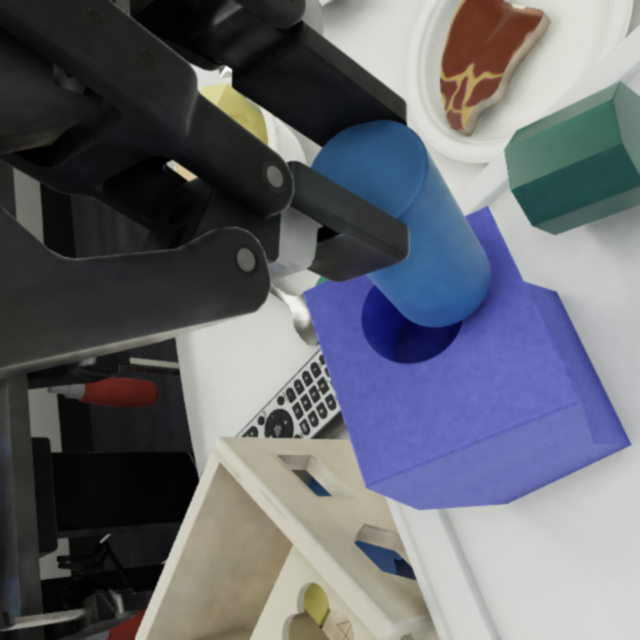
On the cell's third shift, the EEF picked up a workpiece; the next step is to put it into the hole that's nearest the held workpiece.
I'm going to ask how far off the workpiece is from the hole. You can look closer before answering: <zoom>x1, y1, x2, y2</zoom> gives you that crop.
<zoom>280, 140, 610, 470</zoom>
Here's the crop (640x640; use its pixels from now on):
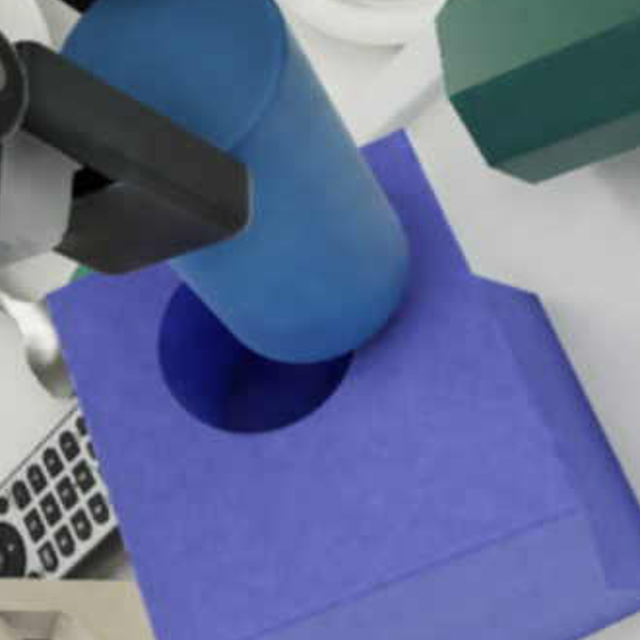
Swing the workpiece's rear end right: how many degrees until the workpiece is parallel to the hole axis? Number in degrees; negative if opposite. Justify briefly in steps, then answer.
Leading end at [311, 271]
50 mm back along its center line: [194, 108]
If it were straight, that would be at [216, 116]
The difference has a component of 22.1 px left
At about 8.17 px/mm, that's 22.1 / 8.17 = 2.7 mm
Its rear end leans asin(2.7 / 50) = 3° that way, so its leading end points right
So: 3
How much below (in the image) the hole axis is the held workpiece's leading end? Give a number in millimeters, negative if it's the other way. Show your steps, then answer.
Leading end at [311, 271], hole at [255, 335]
Gap along the axis ≈ 1.6 mm
Pushed straight in, it lands at [313, 275]
Its miss has a component of 51.2 px up in the image
Scale that way ≈ 6.2 px/mm
Offset = 51.2 / 6.2 = 8.3 mm
So: -8.3
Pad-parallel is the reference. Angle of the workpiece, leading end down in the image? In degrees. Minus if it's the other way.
1
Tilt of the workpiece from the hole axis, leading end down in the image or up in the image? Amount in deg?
down, 2°
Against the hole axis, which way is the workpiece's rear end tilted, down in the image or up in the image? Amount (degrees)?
up, 2°
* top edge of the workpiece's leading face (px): [306, 184]
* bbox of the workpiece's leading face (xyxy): [218, 182, 409, 365]
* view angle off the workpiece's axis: 29°
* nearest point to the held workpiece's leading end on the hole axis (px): [252, 331]
